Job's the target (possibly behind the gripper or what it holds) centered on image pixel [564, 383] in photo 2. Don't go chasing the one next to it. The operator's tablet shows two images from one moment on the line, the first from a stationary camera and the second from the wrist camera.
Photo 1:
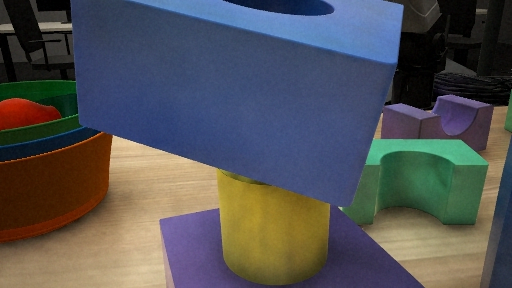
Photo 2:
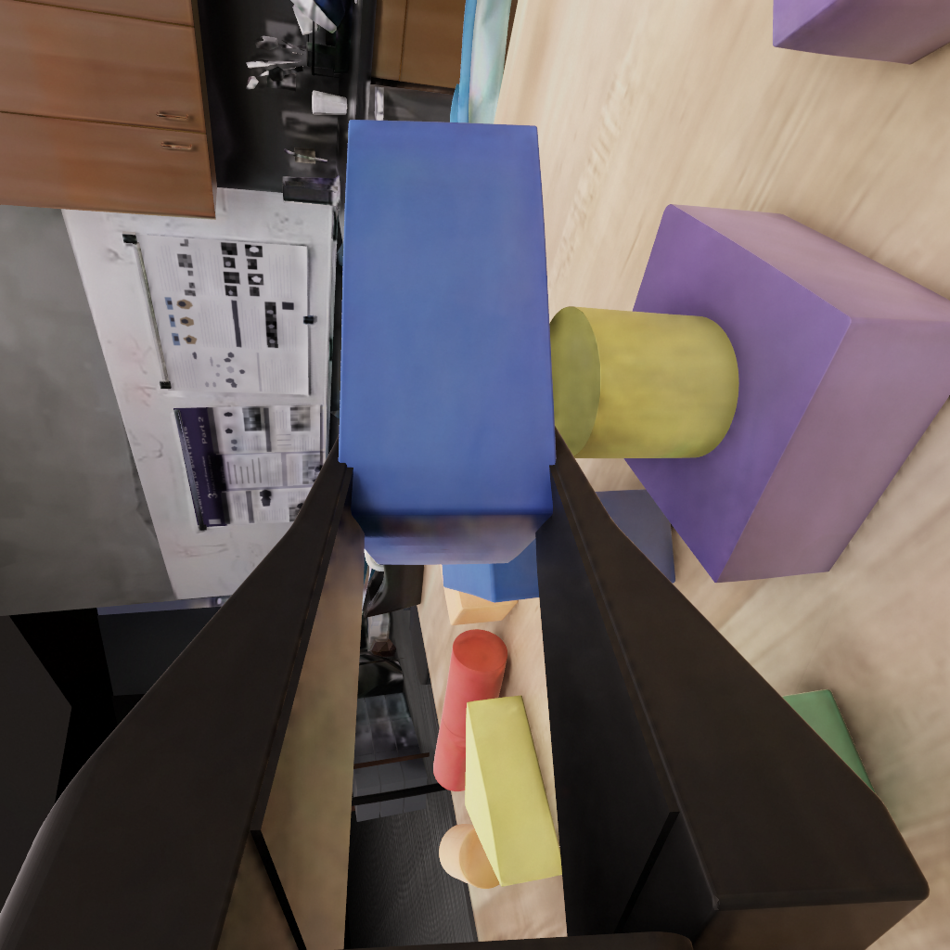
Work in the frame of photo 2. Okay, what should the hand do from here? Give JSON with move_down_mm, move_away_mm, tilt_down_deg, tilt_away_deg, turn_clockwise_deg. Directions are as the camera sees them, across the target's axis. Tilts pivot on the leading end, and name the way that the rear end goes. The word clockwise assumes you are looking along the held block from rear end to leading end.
{"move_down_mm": 0.1, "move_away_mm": 9.0, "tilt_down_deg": 0, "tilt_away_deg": -13, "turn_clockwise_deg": 0}
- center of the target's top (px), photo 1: [273, 158]
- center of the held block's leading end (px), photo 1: [251, 109]
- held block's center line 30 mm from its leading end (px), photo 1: [266, 18]
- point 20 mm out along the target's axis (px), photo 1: [273, 99]
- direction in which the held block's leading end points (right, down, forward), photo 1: [-0.15, 0.86, 0.49]
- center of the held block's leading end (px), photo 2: [521, 383]
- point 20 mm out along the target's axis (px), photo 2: [489, 383]
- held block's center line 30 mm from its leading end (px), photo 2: [393, 383]
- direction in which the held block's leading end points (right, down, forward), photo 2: [1.00, -0.01, 0.07]
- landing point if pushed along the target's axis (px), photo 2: [579, 382]
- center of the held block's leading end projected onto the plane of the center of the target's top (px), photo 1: [252, 152]
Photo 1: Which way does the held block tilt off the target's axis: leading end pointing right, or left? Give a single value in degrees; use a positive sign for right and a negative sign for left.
-10
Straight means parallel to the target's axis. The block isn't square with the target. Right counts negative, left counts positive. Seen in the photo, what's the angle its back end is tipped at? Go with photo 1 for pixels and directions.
-10°
